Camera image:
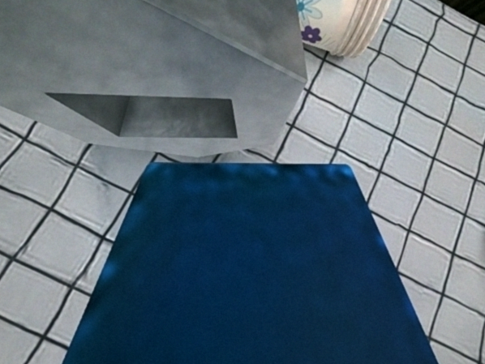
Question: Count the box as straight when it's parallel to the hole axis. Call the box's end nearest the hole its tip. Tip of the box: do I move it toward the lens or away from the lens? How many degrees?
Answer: Toward the lens, 21°
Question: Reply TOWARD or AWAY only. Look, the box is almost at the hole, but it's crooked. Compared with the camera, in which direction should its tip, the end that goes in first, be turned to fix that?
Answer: TOWARD
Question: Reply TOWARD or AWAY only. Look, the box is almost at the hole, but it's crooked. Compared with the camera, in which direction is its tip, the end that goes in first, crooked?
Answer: AWAY
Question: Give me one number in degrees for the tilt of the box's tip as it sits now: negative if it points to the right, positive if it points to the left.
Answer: -4°
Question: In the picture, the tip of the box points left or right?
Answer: right
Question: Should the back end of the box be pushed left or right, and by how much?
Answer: Right, 4°
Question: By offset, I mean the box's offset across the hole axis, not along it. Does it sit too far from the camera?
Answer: No.
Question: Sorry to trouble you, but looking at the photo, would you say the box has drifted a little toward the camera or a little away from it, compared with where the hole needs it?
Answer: toward
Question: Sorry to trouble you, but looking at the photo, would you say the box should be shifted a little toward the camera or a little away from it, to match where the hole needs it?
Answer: away
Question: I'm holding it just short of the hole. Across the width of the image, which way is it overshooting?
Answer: To the right.
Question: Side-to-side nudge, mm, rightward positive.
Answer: -32.0 mm
